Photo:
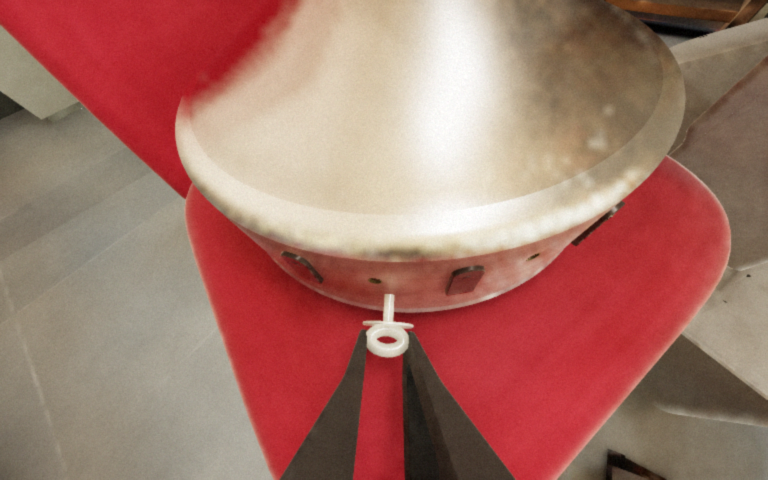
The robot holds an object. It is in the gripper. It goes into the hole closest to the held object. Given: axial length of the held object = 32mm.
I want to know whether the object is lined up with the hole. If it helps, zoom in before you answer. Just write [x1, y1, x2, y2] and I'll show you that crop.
[330, 270, 430, 370]
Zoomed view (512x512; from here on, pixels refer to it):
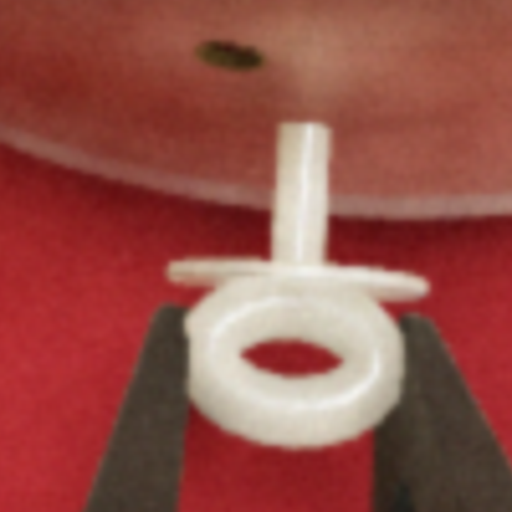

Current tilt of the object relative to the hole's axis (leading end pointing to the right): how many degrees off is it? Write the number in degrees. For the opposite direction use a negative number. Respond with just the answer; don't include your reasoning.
-4

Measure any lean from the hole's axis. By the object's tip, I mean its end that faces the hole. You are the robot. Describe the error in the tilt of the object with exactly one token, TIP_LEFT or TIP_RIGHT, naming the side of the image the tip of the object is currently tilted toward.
TIP_LEFT

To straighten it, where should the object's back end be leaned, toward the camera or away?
It should be leaned toward the camera.

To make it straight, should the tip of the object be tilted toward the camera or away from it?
The tip should be tilted 6° away from the camera.

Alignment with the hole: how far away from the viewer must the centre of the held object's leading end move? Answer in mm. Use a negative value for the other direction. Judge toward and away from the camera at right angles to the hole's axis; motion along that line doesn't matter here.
-8.9

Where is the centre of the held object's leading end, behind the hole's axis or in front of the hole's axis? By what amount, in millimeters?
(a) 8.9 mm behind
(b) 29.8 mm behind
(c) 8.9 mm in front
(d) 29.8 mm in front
a
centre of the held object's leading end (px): (304, 127)
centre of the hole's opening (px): (230, 58)
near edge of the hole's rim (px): (231, 48)
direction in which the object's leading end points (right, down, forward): [0.06, -0.91, 0.40]
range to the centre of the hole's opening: 12.9 cm
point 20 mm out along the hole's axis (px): (199, 254)
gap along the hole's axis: 3.5 mm
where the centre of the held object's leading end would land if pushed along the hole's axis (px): (308, 96)
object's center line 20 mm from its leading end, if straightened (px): (281, 319)
